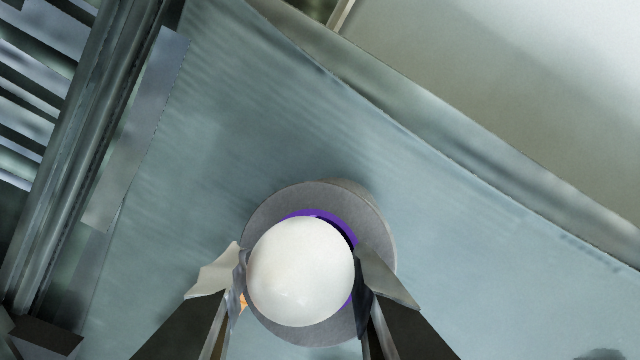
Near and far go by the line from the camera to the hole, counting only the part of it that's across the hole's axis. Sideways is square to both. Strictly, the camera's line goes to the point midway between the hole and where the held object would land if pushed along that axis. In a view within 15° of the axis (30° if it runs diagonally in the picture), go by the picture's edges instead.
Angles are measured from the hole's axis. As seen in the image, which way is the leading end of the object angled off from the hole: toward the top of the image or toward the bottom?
top
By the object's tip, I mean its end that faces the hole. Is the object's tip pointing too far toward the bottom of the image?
No
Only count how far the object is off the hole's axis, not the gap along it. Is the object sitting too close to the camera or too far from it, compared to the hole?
Too close
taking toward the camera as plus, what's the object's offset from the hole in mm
+2 mm
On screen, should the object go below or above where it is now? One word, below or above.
above
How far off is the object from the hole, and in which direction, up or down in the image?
1 mm down
